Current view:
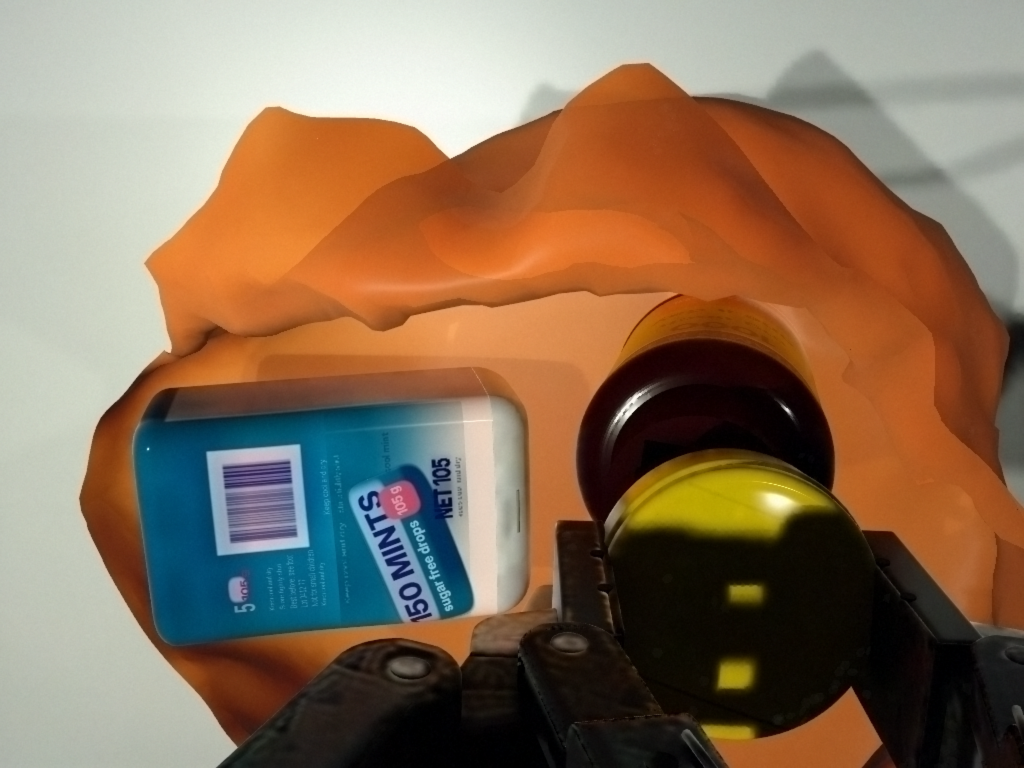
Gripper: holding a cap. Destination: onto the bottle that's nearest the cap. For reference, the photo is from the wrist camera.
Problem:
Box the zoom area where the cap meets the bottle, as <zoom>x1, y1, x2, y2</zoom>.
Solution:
<zoom>500, 298, 970, 768</zoom>
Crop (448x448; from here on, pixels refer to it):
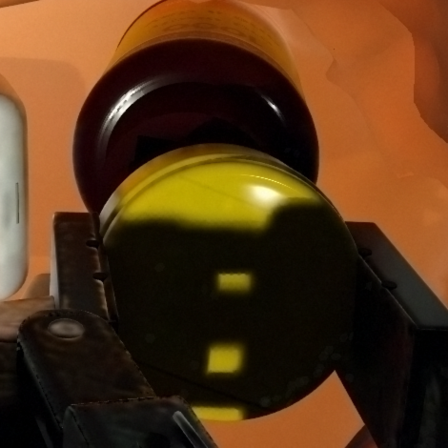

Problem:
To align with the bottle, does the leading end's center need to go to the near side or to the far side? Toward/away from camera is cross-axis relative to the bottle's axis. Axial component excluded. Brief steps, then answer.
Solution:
Leading end at (212, 265), bottle at (187, 199)
Gap along the axis ≈ 22.1 mm
Pushed straight on, it lands at (214, 218)
Its miss has a component of 15.4 px to the far side
Scale that way ≈ 5.23 px/mm
Offset = 15.4 / 5.23 = 2.9 mm
Answer: near side

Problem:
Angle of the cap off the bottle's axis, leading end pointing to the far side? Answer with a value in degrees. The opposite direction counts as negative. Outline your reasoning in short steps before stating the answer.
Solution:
Leading end at (212, 265)
10 mm back along its center line: (223, 285)
If it were straight, that would be at (211, 290)
The difference has a component of 5.8 px to the near side
At about 6.15 px/mm, that's 5.8 / 6.15 = 0.9 mm
Its tail end leans asin(0.9 / 10) = 5° that way, so its leading end points to the far side
Answer: 5

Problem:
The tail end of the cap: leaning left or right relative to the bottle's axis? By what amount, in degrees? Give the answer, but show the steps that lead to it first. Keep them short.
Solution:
Leading end at (212, 265)
10 mm back along its center line: (223, 285)
If it were straight, that would be at (211, 290)
The difference has a component of 12.2 px right
At about 6.76 px/mm, that's 12.2 / 6.76 = 1.8 mm
Its tail end leans asin(1.8 / 10) = 10° that way, so its leading end points left
Answer: right, 10 deg

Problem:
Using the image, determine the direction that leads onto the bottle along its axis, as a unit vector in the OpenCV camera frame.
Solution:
[0.21, -0.22, 0.95]

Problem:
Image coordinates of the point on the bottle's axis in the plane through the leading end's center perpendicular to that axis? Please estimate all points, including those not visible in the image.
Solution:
(181, 244)
